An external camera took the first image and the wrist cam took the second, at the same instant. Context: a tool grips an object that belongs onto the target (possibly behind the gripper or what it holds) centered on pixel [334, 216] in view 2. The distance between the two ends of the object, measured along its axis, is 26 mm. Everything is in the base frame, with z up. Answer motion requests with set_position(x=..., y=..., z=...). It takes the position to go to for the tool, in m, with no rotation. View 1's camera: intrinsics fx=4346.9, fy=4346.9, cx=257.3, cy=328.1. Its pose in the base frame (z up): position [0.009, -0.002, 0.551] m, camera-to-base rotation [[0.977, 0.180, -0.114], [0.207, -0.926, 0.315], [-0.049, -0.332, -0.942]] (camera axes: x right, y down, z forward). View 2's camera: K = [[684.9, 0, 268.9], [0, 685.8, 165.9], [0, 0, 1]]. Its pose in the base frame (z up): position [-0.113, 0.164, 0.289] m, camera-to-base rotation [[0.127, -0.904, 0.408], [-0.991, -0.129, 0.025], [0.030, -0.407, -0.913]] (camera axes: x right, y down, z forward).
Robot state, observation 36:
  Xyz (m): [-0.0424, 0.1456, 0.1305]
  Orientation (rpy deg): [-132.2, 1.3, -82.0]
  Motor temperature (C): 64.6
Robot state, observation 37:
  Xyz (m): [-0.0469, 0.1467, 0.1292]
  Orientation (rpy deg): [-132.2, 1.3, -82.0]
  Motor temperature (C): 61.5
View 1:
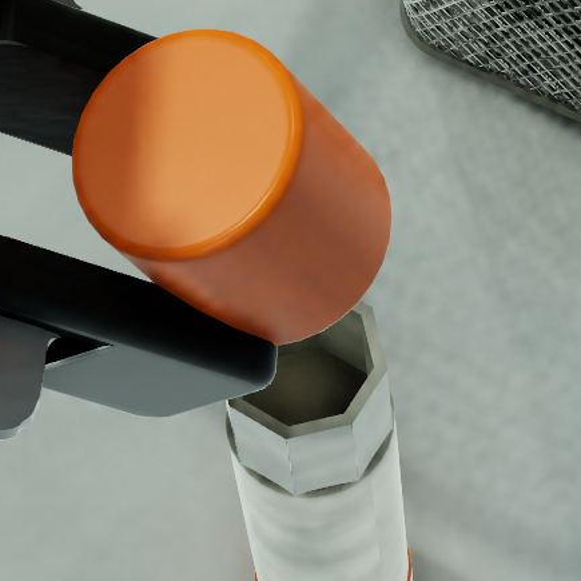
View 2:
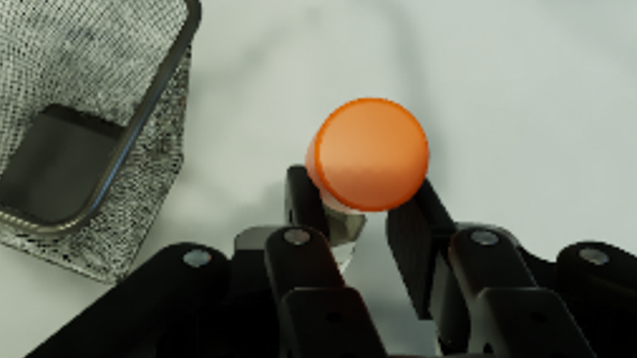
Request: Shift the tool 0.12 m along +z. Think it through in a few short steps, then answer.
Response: Now at [-0.0469, 0.1467, 0.1292]
Move by [0.0000, 0.0000, 0.1200]
x: -0.0469 + 0.0000 = -0.0469
y: 0.1467 + 0.0000 = 0.1467
z: 0.1292 + 0.1200 = 0.2492
Answer: set_position(x=-0.0469, y=0.1467, z=0.2492)
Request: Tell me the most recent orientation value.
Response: [-132.2, 1.3, -82.0]
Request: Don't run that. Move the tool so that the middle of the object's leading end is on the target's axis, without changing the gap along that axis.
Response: set_position(x=-0.0467, y=0.1469, z=0.1292)
